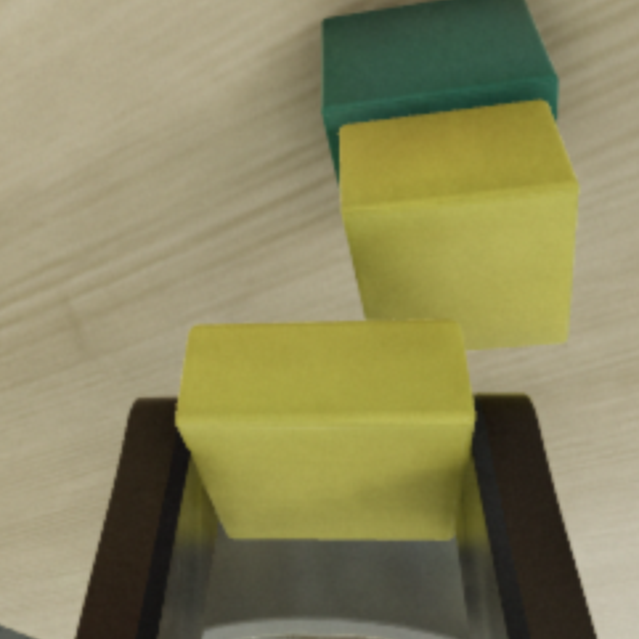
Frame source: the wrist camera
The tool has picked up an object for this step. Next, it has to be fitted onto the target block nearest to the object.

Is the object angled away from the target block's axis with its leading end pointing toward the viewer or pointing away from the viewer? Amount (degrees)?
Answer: toward, 3.2°
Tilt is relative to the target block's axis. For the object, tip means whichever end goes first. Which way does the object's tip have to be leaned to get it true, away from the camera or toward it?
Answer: Away
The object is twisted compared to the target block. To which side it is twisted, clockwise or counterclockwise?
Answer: Clockwise
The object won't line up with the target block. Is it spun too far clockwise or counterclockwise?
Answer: It's spun 5.9° too far clockwise.
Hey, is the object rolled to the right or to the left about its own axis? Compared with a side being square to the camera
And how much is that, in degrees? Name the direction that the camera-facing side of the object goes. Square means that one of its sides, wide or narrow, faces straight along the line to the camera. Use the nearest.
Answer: left, 3.1°
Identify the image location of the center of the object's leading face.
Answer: x=331, y=391
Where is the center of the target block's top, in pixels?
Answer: x=464, y=285
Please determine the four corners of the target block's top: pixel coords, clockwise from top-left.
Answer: x=338, y=212, x=583, y=185, x=571, y=346, x=372, y=362
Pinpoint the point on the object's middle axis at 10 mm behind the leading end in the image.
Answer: x=331, y=481
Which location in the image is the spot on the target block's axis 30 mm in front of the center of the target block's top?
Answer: x=510, y=532
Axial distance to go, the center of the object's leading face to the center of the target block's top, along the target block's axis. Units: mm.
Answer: 14.7 mm
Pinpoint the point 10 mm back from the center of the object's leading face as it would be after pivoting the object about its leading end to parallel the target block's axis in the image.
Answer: x=332, y=478
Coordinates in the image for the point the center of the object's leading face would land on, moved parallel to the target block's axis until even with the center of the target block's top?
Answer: x=330, y=289
